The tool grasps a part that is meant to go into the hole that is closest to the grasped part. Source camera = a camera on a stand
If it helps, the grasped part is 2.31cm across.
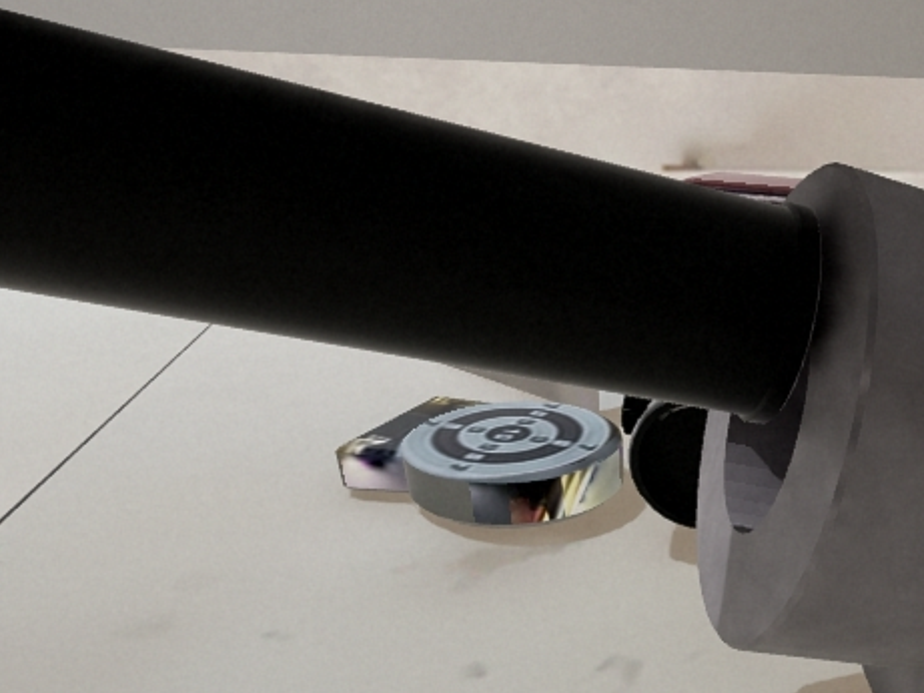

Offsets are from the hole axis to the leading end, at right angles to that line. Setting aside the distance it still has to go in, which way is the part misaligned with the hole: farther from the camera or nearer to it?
Nearer
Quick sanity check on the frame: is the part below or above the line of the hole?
Above
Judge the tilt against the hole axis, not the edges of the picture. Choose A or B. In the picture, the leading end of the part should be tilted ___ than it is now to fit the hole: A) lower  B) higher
A
